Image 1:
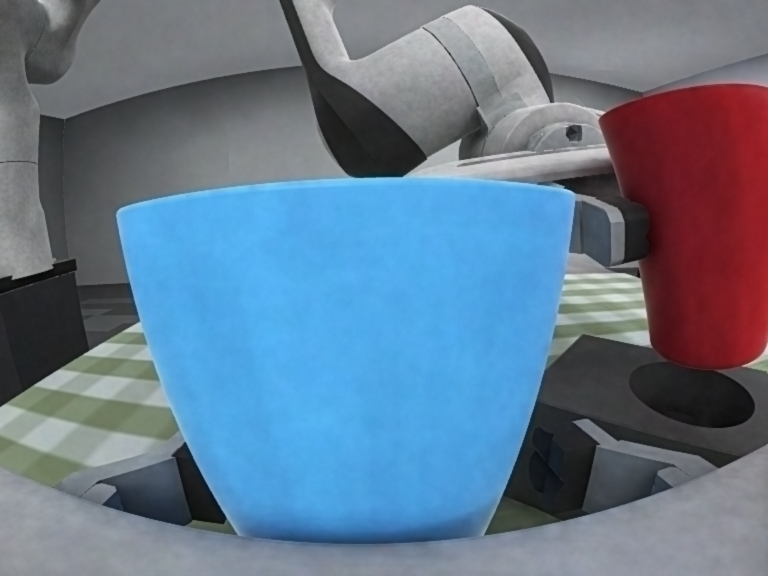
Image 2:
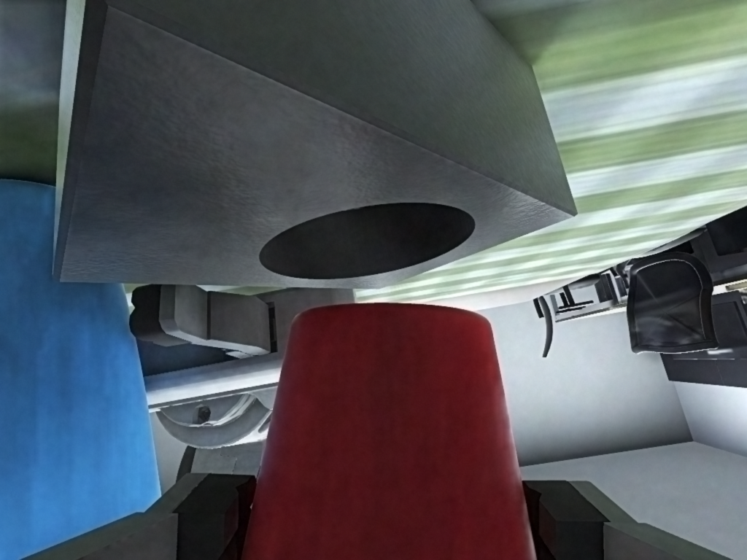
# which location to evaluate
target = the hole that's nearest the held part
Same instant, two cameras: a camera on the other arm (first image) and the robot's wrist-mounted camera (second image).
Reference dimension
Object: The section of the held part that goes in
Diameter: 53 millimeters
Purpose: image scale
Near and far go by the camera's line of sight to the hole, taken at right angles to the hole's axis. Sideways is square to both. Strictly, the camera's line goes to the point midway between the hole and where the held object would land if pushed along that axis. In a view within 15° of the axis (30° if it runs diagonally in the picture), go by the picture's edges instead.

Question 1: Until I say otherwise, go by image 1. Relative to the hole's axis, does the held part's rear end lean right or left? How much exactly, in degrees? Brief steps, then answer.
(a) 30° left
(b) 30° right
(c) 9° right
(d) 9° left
Leading end at [708, 342]
50 mm back along its center line: [704, 201]
If it were straight, that would be at [724, 201]
The difference has a component of 19.8 px left
At about 2.65 px/mm, that's 19.8 / 2.65 = 7.5 mm
Its rear end leans asin(7.5 / 50) = 9° that way, so its leading end points right
Final answer: d
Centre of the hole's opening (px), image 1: [692, 390]
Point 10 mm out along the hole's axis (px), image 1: [699, 365]
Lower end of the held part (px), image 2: [390, 319]
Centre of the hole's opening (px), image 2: [368, 250]
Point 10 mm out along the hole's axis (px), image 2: [375, 288]
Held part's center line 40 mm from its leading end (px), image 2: [388, 501]
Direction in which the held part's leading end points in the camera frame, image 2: [0.02, -0.97, 0.26]
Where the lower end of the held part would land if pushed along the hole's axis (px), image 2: [378, 249]
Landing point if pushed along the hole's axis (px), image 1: [697, 389]
